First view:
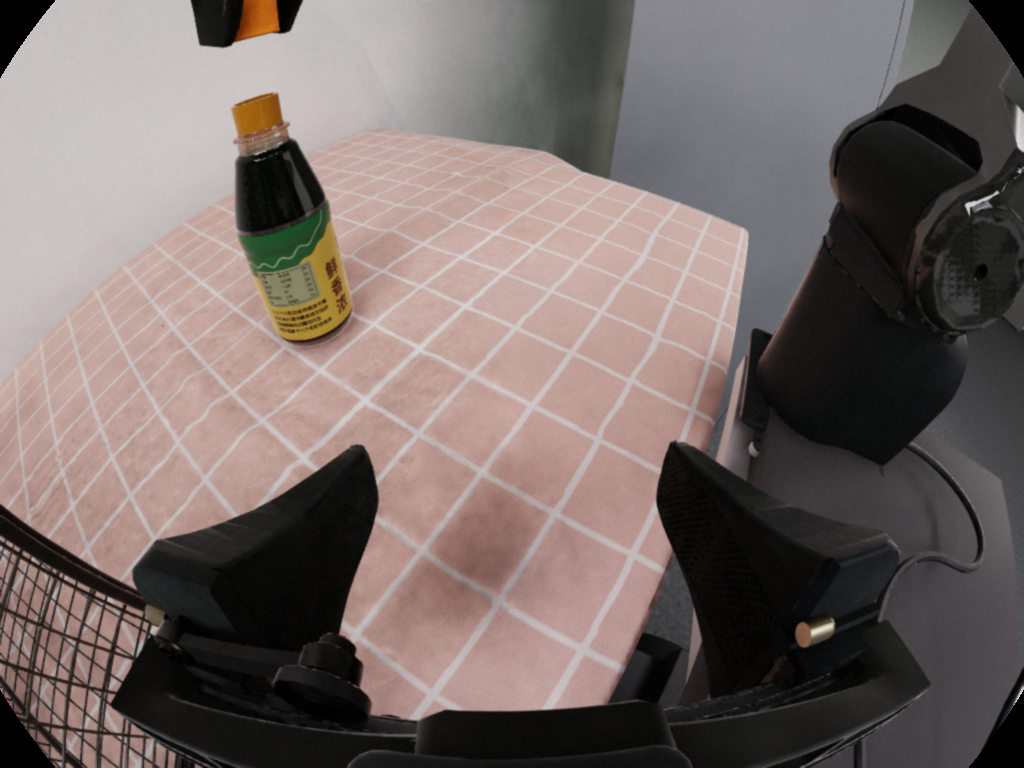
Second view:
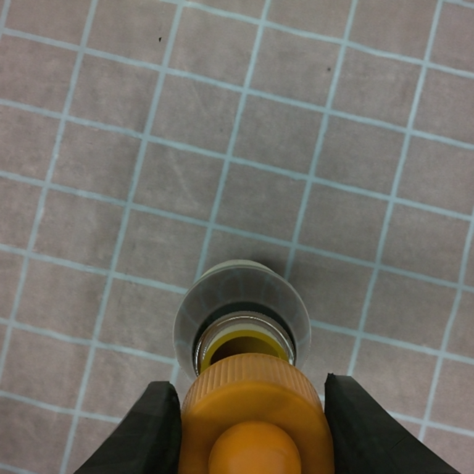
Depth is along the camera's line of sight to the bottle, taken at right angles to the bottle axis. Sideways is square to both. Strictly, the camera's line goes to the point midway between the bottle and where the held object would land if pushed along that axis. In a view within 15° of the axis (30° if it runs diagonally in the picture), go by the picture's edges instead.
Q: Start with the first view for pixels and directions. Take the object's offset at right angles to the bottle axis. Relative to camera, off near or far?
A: Near
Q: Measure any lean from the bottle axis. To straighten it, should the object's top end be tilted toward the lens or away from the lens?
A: Away from the lens, 2 degrees.
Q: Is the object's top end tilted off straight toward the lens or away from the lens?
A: Toward the lens, 2 degrees.
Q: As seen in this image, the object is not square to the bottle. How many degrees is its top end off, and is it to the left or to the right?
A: 2 degrees, to the right
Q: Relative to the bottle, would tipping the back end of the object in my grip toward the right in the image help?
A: No
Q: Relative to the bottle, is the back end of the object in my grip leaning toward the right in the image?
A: Yes
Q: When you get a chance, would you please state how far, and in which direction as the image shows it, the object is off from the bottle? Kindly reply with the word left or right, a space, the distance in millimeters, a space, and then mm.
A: right 2.0 mm
